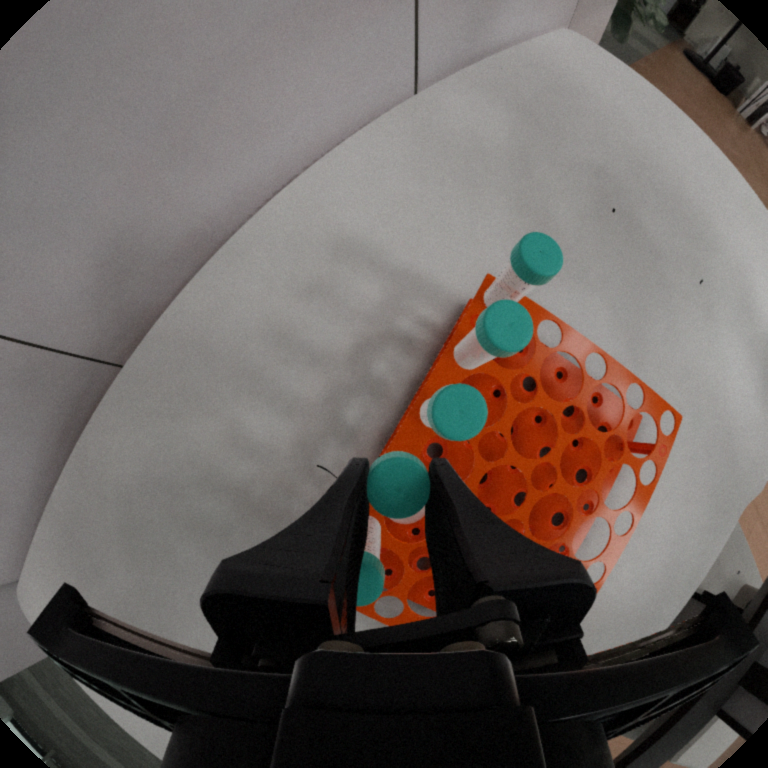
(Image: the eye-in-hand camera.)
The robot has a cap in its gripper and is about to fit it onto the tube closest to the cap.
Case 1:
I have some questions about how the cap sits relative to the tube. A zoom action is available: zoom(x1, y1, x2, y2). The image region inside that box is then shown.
zoom(310, 420, 460, 570)
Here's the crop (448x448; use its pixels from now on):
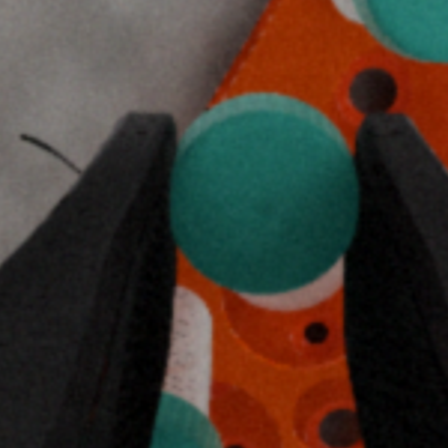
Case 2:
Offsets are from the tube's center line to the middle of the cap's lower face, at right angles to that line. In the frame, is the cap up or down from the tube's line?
It's up from the line in the frame.
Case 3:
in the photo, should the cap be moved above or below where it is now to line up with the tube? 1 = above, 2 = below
2
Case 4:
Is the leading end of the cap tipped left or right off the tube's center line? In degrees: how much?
right, 1°
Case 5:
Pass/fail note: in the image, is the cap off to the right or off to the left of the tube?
Off to the left
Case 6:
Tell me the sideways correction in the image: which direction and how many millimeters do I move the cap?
Right, 3 mm
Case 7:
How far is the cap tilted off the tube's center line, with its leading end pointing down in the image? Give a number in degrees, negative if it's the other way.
-2
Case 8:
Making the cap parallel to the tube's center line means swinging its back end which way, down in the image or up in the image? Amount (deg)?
up, 2°
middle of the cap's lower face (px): x=262, y=184
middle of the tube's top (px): x=286, y=243
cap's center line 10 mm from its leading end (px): x=263, y=205
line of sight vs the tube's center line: 15°
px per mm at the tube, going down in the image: 8.1
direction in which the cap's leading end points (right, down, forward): [0.02, 0.05, 1.00]
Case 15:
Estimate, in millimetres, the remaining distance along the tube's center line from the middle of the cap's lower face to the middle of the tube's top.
Unclear from nearly end-on: about 0 to 6 mm. A side view would help.
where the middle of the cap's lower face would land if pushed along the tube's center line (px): x=261, y=179
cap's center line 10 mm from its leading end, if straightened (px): x=265, y=202
